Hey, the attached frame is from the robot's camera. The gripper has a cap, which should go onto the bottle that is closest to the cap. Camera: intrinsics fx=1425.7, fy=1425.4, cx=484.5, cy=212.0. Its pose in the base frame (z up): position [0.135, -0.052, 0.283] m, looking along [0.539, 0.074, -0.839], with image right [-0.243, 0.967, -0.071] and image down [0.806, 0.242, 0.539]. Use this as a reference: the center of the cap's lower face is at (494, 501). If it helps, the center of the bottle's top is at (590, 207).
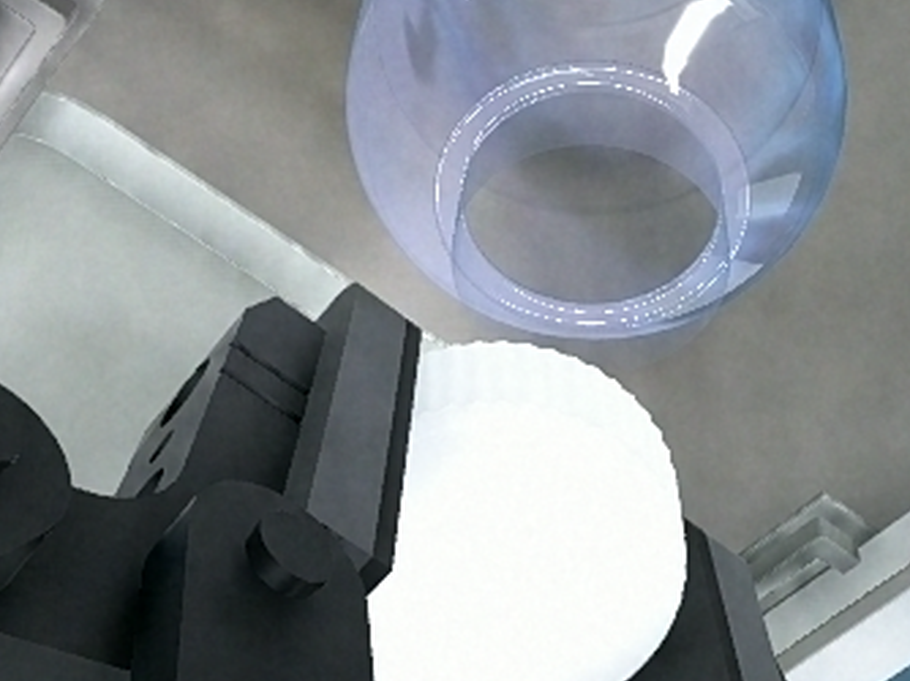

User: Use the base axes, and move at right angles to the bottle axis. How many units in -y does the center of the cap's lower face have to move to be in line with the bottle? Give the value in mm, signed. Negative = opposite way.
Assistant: -3.9

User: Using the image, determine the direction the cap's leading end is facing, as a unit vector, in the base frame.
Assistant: [0.19, -0.01, -0.98]

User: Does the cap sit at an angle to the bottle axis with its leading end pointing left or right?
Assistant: left

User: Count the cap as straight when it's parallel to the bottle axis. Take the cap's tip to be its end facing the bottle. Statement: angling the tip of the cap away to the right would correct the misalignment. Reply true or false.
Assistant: true

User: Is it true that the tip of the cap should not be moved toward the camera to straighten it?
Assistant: No

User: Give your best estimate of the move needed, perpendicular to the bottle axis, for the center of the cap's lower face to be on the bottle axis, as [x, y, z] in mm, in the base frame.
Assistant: [-15.4, 3.9, 0.0]

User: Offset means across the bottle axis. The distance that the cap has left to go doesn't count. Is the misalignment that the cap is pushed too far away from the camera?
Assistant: Yes

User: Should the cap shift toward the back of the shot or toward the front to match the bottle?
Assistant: Toward the front

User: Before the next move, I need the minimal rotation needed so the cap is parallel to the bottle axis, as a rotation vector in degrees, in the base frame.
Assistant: [1, 11, 0]
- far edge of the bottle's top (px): (581, 334)
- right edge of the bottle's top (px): (751, 216)
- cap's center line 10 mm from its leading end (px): (494, 571)
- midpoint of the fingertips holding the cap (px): (480, 533)
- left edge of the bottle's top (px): (431, 198)
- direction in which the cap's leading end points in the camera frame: [0.01, -0.38, 0.93]
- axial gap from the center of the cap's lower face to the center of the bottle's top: 26.2 mm
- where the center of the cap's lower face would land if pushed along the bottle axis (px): (511, 319)
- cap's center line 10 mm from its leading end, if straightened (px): (486, 588)
